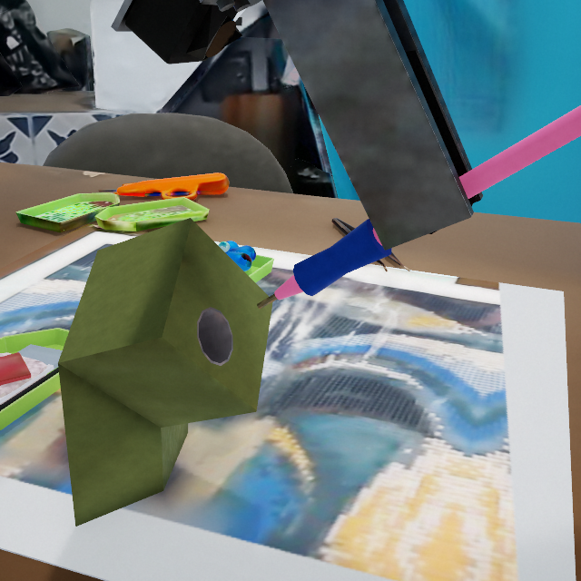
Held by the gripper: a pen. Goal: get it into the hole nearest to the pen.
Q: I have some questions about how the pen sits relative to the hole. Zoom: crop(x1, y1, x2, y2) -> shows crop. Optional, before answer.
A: crop(130, 190, 400, 460)
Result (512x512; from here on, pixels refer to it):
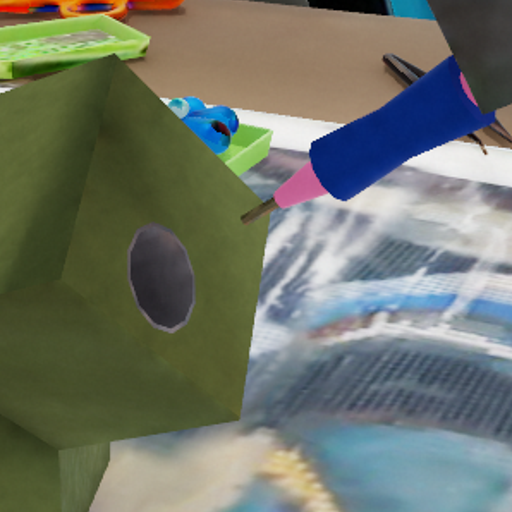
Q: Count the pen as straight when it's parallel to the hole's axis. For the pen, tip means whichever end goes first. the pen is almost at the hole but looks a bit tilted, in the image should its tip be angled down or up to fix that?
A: its tip should be angled up.
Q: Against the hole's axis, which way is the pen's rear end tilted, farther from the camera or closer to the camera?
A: Closer
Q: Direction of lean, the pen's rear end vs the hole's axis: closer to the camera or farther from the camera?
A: Closer
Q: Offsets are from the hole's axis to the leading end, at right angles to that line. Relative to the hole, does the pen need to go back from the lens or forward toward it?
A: Forward toward the lens, 8 mm.
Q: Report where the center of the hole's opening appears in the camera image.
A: (162, 277)
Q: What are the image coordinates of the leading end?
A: (244, 220)
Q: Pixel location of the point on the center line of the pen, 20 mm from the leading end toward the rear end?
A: (337, 167)
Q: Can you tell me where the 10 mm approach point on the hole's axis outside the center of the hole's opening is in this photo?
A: (212, 265)
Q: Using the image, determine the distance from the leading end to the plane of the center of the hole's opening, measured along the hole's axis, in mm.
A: 13
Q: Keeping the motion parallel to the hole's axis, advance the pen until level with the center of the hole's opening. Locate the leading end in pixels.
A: (179, 237)
